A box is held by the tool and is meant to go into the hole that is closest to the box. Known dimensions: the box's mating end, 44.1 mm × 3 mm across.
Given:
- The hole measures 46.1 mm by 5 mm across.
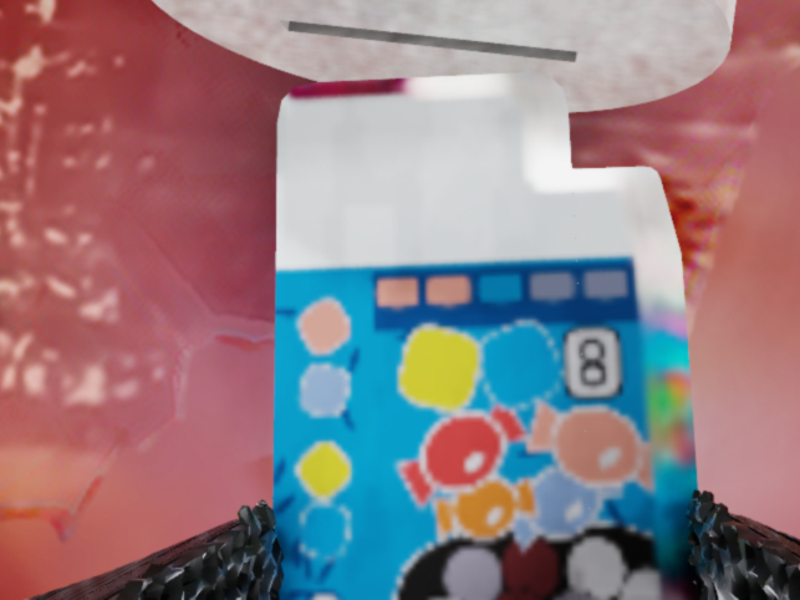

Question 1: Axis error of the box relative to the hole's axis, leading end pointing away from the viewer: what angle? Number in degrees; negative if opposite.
5.8

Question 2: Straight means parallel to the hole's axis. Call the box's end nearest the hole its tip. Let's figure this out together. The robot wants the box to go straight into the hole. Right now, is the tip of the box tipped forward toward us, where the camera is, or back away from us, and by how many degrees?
Back away from us, 5.8 degrees.

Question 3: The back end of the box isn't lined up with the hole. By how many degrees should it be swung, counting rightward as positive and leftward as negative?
-9.4°

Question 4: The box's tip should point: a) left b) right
b

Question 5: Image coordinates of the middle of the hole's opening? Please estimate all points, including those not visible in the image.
(426, 41)

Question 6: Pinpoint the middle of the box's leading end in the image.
(419, 80)

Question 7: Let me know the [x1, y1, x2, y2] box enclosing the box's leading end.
[288, 69, 552, 90]

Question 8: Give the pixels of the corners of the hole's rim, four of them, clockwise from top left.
(278, 19), (578, 51), (575, 62), (288, 31)

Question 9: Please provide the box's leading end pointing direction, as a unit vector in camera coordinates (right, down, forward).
[-0.02, -0.99, 0.13]

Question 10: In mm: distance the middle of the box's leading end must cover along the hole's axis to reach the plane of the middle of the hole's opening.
6.3 mm

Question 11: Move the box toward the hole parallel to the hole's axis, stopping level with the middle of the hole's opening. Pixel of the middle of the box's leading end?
(425, 40)
